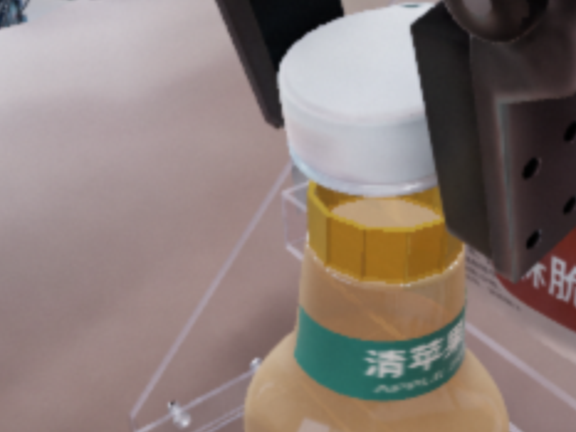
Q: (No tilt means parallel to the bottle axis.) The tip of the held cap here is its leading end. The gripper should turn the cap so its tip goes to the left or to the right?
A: So the tip goes to the left.

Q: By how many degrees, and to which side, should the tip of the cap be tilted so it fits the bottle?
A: 6° to the left

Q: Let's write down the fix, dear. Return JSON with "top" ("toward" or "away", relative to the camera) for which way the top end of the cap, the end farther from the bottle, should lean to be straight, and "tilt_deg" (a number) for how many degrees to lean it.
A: {"top": "away", "tilt_deg": 10}

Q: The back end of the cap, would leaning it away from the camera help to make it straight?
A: Yes
